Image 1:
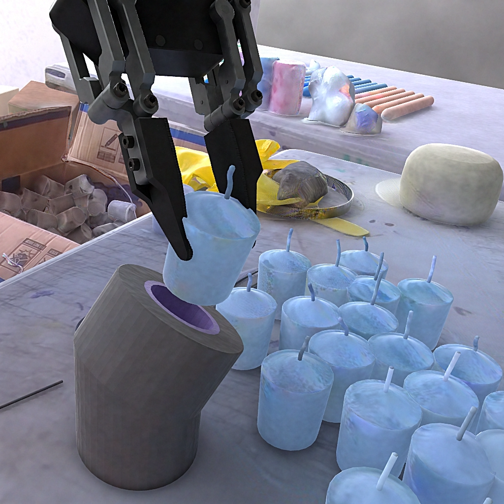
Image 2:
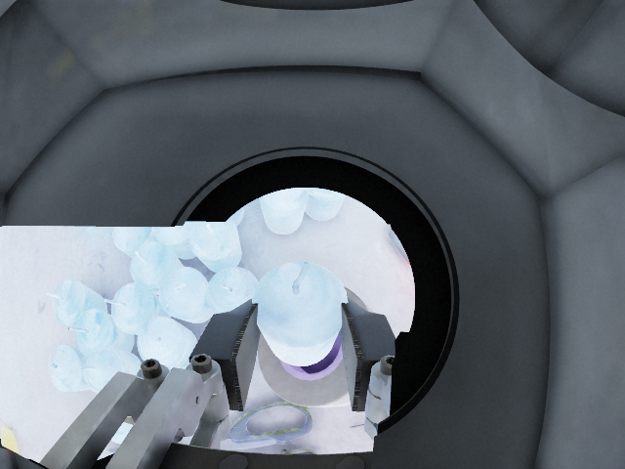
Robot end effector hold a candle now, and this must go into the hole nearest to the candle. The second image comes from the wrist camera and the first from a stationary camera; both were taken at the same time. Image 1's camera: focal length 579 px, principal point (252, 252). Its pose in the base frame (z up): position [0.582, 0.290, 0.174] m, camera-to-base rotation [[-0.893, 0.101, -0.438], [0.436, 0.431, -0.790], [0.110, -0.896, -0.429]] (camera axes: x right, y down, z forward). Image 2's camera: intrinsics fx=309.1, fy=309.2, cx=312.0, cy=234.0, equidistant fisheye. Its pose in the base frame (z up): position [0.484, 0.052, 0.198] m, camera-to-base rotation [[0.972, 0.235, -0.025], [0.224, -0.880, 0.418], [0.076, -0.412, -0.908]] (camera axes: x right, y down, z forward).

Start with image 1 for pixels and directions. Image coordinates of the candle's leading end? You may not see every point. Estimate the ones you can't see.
(196, 283)

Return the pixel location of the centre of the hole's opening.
(182, 306)

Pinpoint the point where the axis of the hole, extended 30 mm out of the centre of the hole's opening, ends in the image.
(217, 255)

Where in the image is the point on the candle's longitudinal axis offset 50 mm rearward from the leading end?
(225, 195)

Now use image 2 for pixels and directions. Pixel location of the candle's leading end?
(301, 335)

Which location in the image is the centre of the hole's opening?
(310, 341)

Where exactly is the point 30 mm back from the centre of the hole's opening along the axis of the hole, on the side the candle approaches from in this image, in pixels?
(281, 329)

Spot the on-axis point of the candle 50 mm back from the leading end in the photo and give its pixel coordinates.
(299, 289)

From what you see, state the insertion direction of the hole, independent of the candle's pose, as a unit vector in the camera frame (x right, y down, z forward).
[0.45, 0.47, 0.76]

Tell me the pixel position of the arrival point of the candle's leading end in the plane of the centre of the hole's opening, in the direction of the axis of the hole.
(313, 340)

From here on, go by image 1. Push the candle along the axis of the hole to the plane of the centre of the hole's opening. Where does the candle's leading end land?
(180, 306)

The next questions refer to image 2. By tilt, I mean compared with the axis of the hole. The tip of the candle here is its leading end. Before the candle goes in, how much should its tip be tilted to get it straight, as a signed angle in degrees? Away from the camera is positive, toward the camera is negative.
-22.5°

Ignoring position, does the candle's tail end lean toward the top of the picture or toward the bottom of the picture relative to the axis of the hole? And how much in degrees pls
Up, 17.6°

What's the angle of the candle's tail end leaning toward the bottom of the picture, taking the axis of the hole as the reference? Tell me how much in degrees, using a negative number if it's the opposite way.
-17.6

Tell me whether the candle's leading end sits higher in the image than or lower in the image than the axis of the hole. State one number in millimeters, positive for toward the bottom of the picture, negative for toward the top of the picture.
-1.1

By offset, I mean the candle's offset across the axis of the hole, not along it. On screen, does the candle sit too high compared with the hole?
Yes

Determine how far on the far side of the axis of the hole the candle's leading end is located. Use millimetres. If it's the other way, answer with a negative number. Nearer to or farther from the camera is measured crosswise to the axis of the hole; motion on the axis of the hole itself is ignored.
-1.3

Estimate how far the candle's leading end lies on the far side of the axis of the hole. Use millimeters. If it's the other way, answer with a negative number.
-1.3
